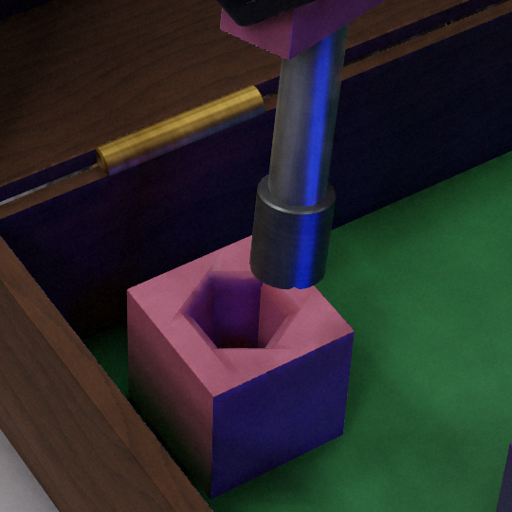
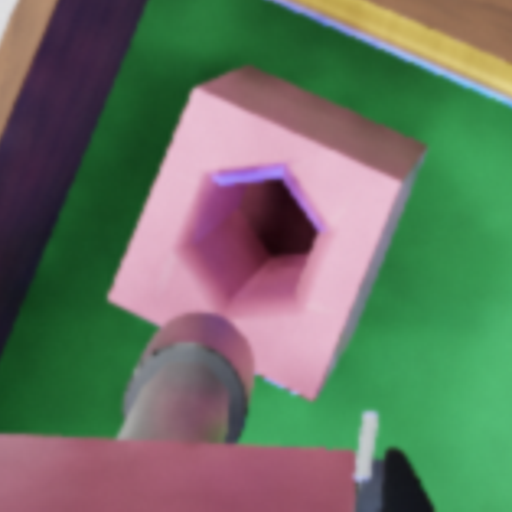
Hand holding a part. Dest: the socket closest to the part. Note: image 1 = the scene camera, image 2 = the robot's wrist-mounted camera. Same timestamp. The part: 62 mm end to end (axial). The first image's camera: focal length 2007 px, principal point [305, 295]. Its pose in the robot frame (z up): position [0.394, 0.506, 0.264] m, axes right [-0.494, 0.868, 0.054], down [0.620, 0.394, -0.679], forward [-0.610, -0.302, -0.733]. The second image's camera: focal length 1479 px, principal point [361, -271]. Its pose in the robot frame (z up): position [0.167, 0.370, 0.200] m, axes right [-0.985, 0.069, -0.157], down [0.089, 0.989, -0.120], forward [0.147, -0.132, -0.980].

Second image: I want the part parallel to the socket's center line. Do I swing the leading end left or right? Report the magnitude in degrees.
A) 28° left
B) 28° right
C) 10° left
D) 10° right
D
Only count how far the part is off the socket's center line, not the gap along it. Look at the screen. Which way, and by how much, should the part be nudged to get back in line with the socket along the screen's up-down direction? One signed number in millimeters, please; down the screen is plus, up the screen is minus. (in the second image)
-9.0 mm
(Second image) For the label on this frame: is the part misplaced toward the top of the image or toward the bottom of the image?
Bottom
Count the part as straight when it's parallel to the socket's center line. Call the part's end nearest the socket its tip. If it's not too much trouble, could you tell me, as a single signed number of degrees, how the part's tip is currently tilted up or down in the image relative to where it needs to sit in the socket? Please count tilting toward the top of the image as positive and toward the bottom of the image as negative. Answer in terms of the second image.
-3°
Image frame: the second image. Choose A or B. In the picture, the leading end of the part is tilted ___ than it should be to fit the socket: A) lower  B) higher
A
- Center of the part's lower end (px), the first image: [287, 268]
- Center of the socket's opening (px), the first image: [240, 309]
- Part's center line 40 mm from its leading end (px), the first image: [316, 32]
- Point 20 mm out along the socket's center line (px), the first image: [244, 219]
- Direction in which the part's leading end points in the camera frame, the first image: [-0.10, 0.80, 0.60]
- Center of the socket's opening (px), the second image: [252, 242]
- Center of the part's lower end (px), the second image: [198, 370]
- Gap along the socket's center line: 16.5 mm
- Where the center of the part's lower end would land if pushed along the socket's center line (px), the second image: [237, 325]
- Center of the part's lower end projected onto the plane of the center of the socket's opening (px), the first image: [282, 341]
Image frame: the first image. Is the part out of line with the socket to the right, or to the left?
right
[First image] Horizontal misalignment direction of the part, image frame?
right
